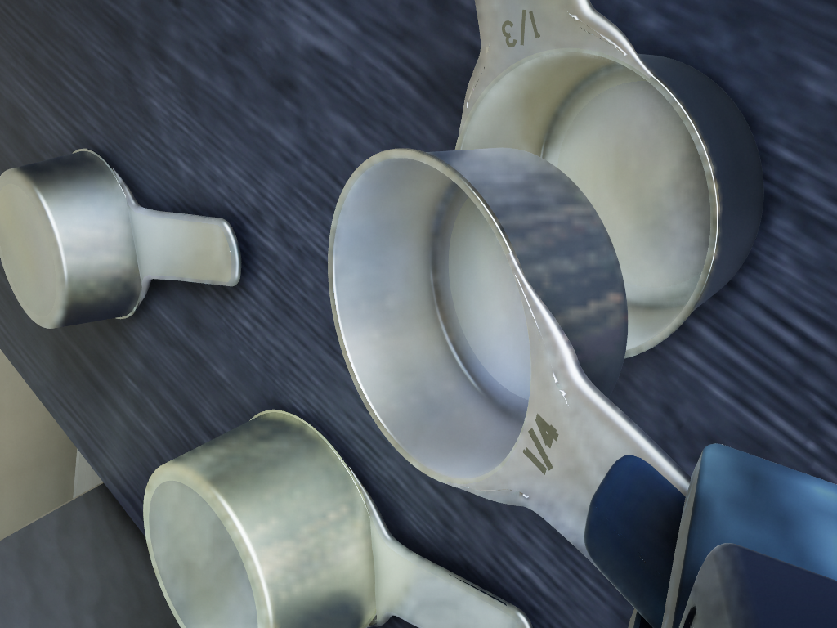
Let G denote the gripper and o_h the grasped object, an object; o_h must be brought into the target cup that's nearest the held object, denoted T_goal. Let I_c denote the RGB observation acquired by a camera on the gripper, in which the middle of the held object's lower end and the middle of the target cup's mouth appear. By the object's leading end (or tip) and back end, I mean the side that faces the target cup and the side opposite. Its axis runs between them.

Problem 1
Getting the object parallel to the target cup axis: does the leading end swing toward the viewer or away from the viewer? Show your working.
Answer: Leading end at x=522, y=291
20 mm back along its center line: x=439, y=315
If it were straight, that would be at x=452, y=318
The difference has a component of 12.4 px away from the viewer
At about 3.92 px/mm, that's 12.4 / 3.92 = 3.2 mm
Its back end leans asin(3.2 / 20) = 9° that way, so its leading end points toward the viewer
So: away

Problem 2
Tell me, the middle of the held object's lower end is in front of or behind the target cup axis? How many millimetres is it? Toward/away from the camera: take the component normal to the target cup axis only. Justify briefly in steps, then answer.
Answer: Leading end at x=522, y=291, target cup at x=568, y=209
Gap along the axis ≈ 22.6 mm
Pushed straight in, it lands at x=590, y=265
Its miss has a component of 2.3 px toward the viewer
Scale that way ≈ 3.94 px/mm
Offset = 2.3 / 3.94 = 0.6 mm
So: in front, 0.6 mm

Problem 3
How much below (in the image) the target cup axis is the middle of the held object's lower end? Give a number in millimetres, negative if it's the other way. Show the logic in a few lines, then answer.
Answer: Leading end at x=522, y=291, target cup at x=568, y=209
Gap along the axis ≈ 22.6 mm
Pushed straight in, it lands at x=590, y=265
Its miss has a component of 59.6 px toward the bottom of the picture
Scale that way ≈ 4.84 px/mm
Offset = 59.6 / 4.84 = 12.3 mm
So: 12.3

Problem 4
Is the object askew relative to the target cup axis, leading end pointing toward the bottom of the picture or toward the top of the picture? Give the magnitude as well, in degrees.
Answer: down, 3 degrees
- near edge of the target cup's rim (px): x=700, y=159
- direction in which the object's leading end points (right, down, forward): [0.80, -0.23, 0.55]
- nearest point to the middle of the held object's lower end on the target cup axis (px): x=499, y=230
